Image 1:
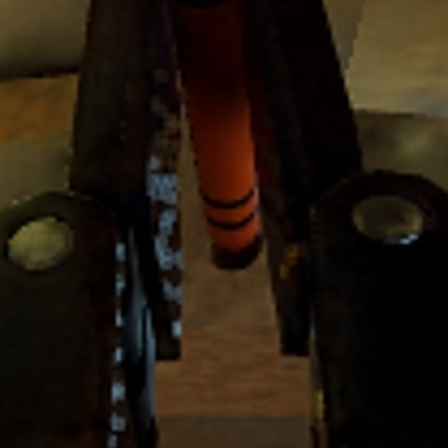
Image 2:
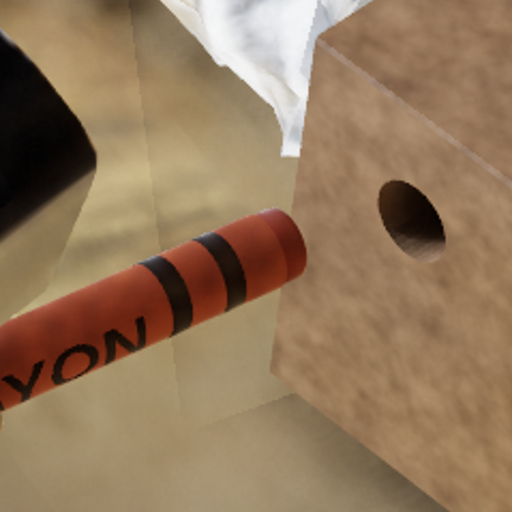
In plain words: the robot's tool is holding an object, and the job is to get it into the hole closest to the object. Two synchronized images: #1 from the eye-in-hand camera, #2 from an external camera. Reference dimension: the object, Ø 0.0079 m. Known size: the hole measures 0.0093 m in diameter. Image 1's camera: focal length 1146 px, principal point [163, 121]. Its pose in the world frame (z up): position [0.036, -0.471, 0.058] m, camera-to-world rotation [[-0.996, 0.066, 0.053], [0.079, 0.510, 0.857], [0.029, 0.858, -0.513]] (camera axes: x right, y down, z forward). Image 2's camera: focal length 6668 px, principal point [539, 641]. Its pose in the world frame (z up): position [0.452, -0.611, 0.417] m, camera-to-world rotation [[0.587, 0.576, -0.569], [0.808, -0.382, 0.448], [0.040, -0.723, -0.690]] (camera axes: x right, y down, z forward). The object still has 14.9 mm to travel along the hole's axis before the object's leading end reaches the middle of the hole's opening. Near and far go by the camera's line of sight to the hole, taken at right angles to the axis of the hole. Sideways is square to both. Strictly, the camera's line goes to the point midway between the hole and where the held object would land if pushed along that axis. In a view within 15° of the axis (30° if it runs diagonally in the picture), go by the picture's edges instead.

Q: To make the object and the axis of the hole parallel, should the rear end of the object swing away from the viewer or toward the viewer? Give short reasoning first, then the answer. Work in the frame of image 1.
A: Leading end at [232, 228]
50 mm back along its center line: [209, 34]
If it were straight, that would be at [127, 40]
The difference has a component of 30.8 px toward the viewer
At about 7.3 px/mm, that's 30.8 / 7.3 = 4.2 mm
Its rear end leans asin(4.2 / 50) = 5° that way, so its leading end points away from the viewer
Answer: away
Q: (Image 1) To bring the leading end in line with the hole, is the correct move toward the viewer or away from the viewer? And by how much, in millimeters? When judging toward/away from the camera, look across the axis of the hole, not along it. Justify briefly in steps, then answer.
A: Image 1: leading end at [232, 228], hole at [233, 244]
Image 2: leading end at [288, 240], hole at [411, 221]
Let g be the gap along the axis, d the offset away from image 1's camera, and s the offset to the right in image 1
s ≈ 1.1 mm
In image 1 it looks 2.1 mm out along the axis: 0.46 g + 0.89 d - 0.01 s = 2.1
In image 2 it looks 11.3 mm out along the axis: 0.82 g + 0.27 d + 0.5 s = 11.3
Solving: g = 14.9 mm, d = -5.3 mm
Answer: away, 5.3 mm
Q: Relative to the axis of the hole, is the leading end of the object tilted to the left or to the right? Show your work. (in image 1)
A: Leading end at [232, 228]
50 mm back along its center line: [209, 34]
If it were straight, that would be at [127, 40]
The difference has a component of 73.6 px to the right
At about 9.16 px/mm, that's 73.6 / 9.16 = 8.0 mm
Its rear end leans asin(8.0 / 50) = 9° that way, so its leading end points to the left
Answer: left
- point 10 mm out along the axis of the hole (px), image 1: [218, 217]
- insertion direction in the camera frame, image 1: [0.28, 0.49, 0.83]
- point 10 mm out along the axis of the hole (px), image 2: [343, 266]
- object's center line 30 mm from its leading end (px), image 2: [39, 351]
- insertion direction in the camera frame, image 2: [0.67, -0.49, 0.55]
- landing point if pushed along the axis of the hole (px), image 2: [390, 173]
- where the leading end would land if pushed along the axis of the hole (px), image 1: [254, 267]
